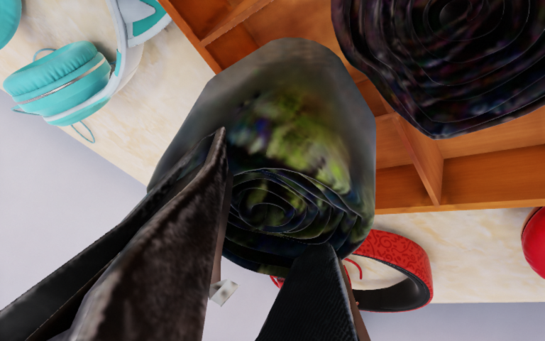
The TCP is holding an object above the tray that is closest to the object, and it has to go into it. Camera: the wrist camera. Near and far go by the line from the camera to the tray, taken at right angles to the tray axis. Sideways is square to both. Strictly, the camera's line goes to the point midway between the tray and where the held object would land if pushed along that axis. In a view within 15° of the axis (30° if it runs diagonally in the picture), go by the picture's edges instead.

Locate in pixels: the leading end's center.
[288, 120]

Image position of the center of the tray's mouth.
[292, 78]

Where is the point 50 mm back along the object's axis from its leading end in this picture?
[267, 200]

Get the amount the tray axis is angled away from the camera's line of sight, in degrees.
39°

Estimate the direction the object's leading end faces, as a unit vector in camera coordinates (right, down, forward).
[0.21, -0.76, 0.62]

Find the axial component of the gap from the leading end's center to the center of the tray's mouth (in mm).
32.4 mm

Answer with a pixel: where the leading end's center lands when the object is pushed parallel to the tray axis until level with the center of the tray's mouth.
[307, 84]

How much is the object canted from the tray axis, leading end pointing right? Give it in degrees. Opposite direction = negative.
-9

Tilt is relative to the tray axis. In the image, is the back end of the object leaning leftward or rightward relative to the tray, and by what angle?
Rightward, 9°

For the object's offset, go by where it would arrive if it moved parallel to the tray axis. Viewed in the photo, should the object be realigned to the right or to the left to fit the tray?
Left

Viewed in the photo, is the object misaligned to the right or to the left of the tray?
Right

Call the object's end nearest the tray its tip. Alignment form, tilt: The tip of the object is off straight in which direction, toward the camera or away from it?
The tip is off straight by 4° away from the camera.

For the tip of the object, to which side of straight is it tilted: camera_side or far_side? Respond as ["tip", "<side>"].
["tip", "far_side"]

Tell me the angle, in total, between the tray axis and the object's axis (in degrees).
10°
